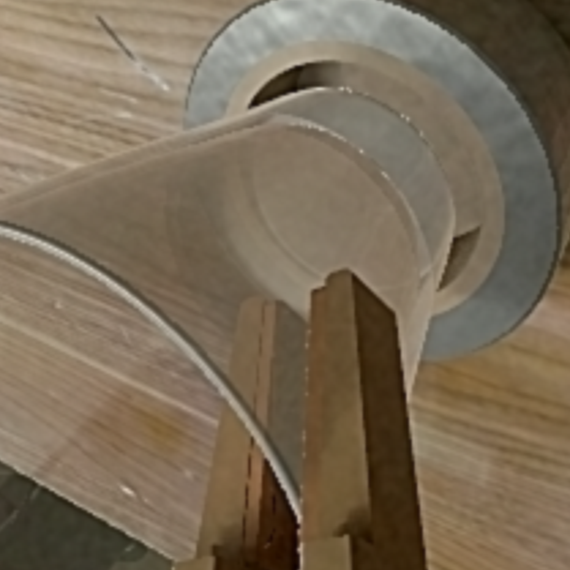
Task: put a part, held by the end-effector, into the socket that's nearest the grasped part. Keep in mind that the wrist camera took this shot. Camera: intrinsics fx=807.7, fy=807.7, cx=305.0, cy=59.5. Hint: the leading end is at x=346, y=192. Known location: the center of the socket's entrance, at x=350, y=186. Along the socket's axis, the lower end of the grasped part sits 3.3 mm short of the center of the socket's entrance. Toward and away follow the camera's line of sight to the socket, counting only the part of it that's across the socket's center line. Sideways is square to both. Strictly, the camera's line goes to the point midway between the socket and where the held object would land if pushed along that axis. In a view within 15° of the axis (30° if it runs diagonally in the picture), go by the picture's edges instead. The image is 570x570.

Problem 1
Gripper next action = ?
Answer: Swing the part's rear end 3 degrees to the far side, pivoting on its leading end. Then push it straight in.
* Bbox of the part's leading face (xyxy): [249, 85, 456, 293]
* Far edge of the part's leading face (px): x=288, y=255
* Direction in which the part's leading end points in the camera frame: [0.46, -0.30, 0.84]
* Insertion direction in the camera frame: [0.48, -0.34, 0.81]
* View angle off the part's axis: 37 degrees
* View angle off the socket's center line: 39 degrees
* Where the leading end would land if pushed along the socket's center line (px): x=351, y=186
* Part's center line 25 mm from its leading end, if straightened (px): x=299, y=243
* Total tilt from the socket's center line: 3 degrees
